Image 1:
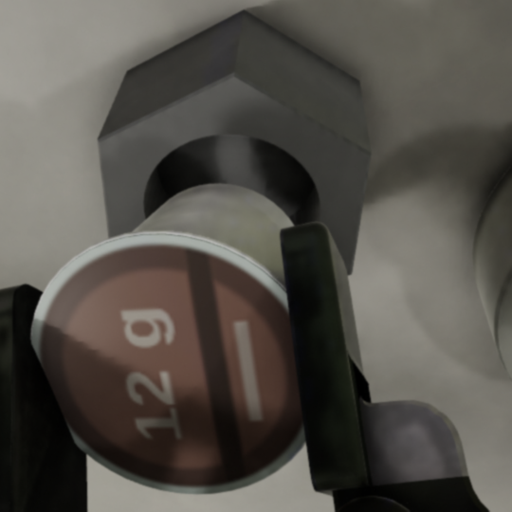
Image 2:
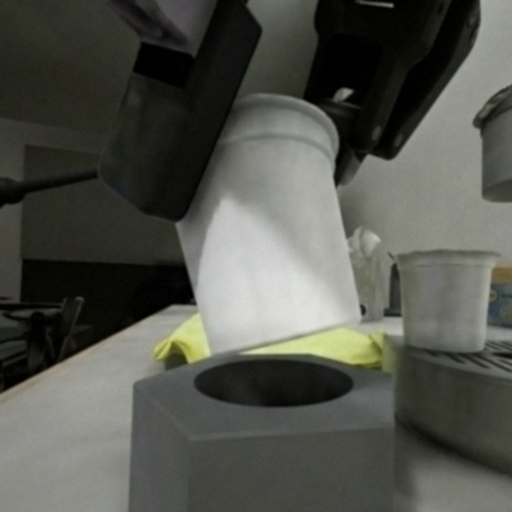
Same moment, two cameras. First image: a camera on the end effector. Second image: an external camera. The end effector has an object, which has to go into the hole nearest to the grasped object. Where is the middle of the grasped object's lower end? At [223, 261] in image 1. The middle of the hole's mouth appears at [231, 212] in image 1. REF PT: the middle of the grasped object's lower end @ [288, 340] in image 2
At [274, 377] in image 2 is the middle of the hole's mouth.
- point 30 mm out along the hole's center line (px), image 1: [220, 303]
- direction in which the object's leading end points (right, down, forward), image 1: [0.18, -0.37, 0.91]
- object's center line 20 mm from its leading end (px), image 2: [269, 260]
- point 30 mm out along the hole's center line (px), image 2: [278, 259]
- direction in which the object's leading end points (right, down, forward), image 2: [0.24, 0.96, -0.15]
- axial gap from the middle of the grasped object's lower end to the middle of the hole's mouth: 10.3 mm
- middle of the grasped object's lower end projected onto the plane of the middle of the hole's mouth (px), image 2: [287, 383]
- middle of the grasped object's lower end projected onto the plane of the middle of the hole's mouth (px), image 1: [227, 232]

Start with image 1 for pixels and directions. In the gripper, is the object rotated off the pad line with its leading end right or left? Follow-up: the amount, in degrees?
right, 1.1°

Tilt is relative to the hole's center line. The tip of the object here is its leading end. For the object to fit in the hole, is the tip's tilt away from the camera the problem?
Yes

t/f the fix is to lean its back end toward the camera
false

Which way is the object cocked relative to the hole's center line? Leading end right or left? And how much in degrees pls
right, 7.5°

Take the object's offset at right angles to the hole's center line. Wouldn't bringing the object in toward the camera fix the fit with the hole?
Yes

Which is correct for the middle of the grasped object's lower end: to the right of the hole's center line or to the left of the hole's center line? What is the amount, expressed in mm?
left, 0.4 mm
